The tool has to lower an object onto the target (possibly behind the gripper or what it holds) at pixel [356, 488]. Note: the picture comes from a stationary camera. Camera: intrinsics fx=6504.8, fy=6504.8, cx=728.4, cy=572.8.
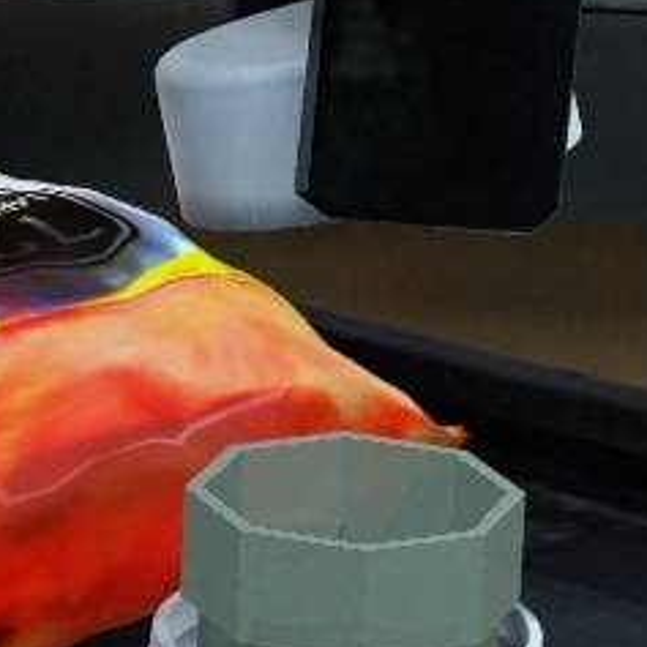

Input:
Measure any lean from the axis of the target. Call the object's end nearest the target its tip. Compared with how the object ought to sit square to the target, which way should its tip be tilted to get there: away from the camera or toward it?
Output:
Away from the camera

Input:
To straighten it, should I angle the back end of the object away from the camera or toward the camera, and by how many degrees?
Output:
Toward the camera, 7 degrees

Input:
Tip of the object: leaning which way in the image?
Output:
Right

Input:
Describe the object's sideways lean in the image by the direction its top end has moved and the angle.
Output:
Left, 15°

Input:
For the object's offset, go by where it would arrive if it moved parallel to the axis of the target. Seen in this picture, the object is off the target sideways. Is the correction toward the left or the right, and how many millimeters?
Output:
Toward the left, 1.1 mm

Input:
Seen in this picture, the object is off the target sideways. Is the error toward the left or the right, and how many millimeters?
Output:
Toward the right, 1.1 mm

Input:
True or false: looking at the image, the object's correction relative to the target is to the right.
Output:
False

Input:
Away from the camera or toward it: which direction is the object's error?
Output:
Away from the camera.
